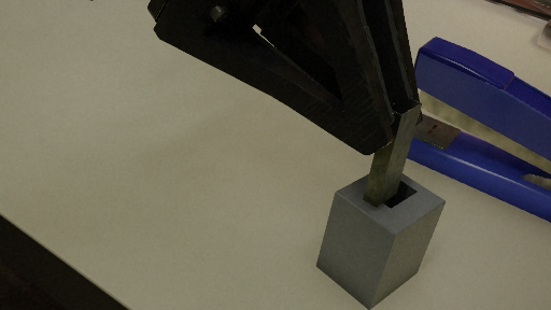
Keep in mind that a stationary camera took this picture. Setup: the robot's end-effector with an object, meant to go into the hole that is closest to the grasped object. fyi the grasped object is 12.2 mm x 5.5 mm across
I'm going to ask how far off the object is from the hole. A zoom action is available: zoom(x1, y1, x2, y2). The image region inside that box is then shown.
zoom(290, 90, 460, 260)
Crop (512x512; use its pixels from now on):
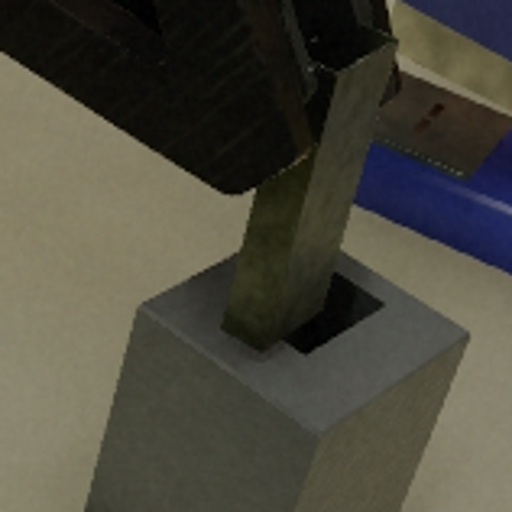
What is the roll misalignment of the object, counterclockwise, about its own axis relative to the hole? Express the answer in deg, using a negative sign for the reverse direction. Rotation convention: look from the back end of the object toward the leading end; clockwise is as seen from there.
4
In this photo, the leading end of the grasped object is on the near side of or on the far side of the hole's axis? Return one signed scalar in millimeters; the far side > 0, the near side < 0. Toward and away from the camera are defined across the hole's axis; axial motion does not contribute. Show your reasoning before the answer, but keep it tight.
Leading end at [272, 319], hole at [314, 308]
Gap along the axis ≈ 1.2 mm
Pushed straight in, it lands at [269, 327]
Its miss has a component of 32.9 px to the near side
Scale that way ≈ 5.25 px/mm
Offset = 32.9 / 5.25 = 6.3 mm
Answer: -6.3
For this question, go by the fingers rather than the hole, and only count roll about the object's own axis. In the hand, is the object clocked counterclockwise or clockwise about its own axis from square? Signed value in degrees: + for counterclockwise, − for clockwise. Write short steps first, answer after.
Across its leading end, its midline runs from [251, 308] to [293, 331]
Square in the fingers, that would run from [252, 307] to [293, 331]
So it's rolled about 1° counterclockwise
Answer: 1
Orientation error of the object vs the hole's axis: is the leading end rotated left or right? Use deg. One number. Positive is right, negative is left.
2
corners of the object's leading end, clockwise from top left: [220, 329], [281, 287], [322, 310], [263, 354]
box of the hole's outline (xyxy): [240, 263, 387, 355]
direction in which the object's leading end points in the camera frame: [-0.12, 0.84, 0.54]
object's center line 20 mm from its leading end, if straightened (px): [320, 169]
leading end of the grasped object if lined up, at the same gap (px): [317, 300]
